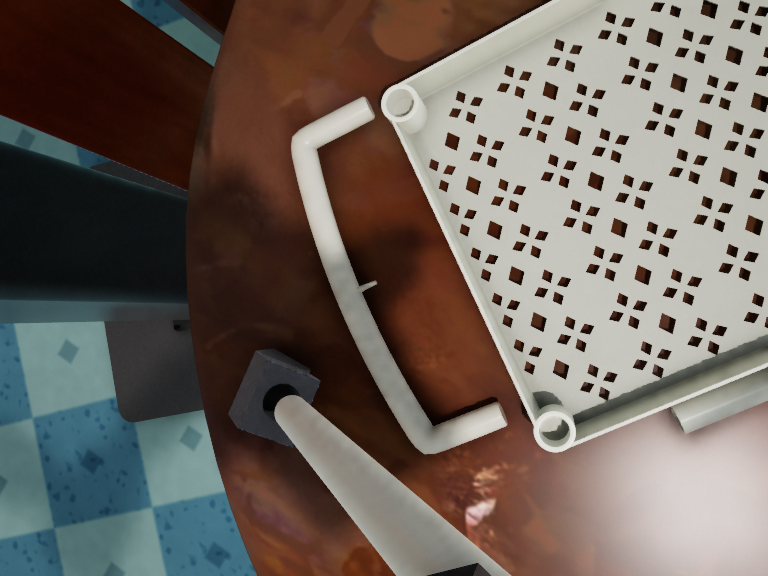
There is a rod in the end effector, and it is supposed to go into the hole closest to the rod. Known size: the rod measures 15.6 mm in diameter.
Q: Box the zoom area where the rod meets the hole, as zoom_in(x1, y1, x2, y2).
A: zoom_in(240, 350, 350, 460)
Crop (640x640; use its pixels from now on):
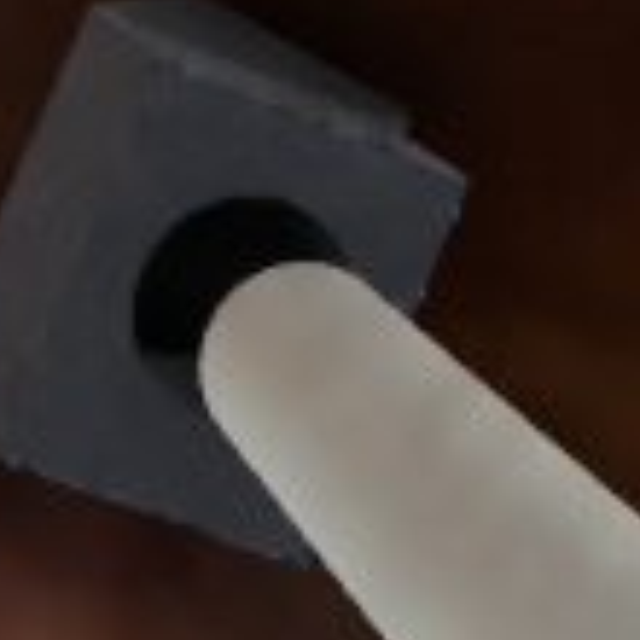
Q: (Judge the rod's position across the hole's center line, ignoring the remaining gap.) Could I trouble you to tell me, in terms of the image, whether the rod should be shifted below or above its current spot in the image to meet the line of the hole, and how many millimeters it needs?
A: Below, 2.4 mm
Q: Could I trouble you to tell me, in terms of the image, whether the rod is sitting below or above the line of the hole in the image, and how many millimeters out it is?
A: Above, 2.4 mm
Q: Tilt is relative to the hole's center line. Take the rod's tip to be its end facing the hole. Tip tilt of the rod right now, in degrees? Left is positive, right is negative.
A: -4°
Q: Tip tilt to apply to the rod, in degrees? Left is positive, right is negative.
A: +4°
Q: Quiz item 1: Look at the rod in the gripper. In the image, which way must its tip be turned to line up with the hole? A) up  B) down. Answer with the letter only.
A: A
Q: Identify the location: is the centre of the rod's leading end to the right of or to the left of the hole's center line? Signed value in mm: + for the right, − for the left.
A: -2.2
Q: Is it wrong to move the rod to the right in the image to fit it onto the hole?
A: No
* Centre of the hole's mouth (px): [244, 307]
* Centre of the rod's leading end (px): [299, 361]
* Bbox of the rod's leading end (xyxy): [200, 262, 397, 461]
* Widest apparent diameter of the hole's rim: 230 px
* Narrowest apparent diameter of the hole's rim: 213 px
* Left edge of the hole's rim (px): [131, 316]
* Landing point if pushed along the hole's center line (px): [217, 282]
